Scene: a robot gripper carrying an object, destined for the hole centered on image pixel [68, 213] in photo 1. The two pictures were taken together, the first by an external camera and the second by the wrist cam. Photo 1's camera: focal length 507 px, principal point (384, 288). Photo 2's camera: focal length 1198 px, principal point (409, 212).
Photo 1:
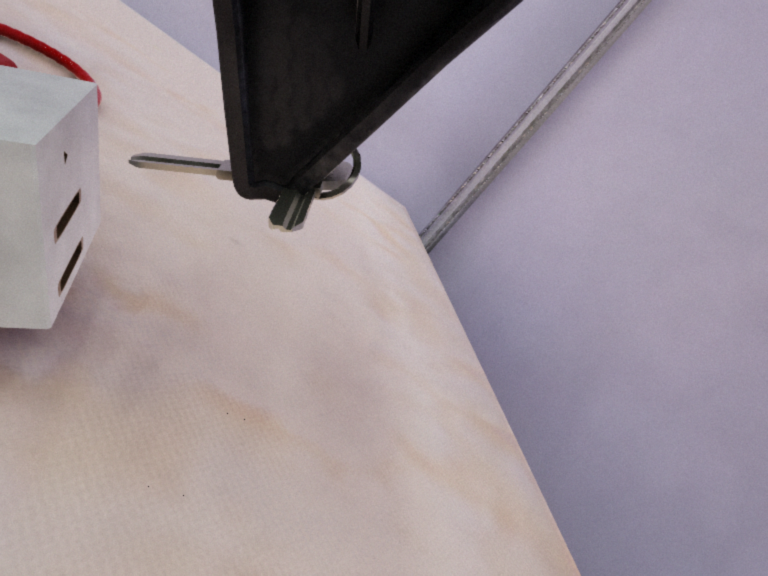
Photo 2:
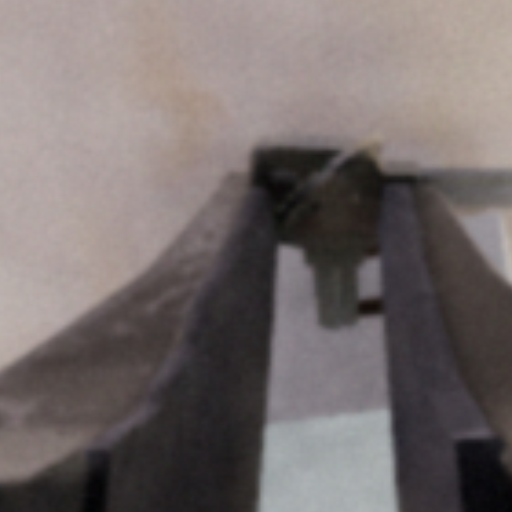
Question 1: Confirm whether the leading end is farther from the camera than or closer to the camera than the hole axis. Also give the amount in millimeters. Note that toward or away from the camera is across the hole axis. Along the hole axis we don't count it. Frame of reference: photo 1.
3.2 mm farther

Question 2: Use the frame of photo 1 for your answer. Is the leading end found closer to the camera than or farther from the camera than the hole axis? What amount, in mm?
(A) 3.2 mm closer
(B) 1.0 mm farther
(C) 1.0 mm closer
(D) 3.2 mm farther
D

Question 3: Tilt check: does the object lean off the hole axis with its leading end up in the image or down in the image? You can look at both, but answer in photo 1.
Down

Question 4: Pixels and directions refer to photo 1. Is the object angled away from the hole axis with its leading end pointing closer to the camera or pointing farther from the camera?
Farther

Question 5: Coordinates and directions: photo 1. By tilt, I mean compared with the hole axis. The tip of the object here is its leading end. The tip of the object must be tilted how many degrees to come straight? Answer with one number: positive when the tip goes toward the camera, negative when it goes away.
+13°
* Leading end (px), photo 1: (131, 159)
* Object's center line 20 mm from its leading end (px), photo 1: (229, 169)
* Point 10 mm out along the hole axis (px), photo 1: (124, 219)
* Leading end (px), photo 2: (337, 326)
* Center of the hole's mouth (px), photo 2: (400, 302)
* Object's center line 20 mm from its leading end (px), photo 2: (334, 252)
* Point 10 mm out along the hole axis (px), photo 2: (388, 264)
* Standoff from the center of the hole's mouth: 10.2 mm
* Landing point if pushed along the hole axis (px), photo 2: (353, 364)
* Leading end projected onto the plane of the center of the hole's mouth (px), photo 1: (75, 151)
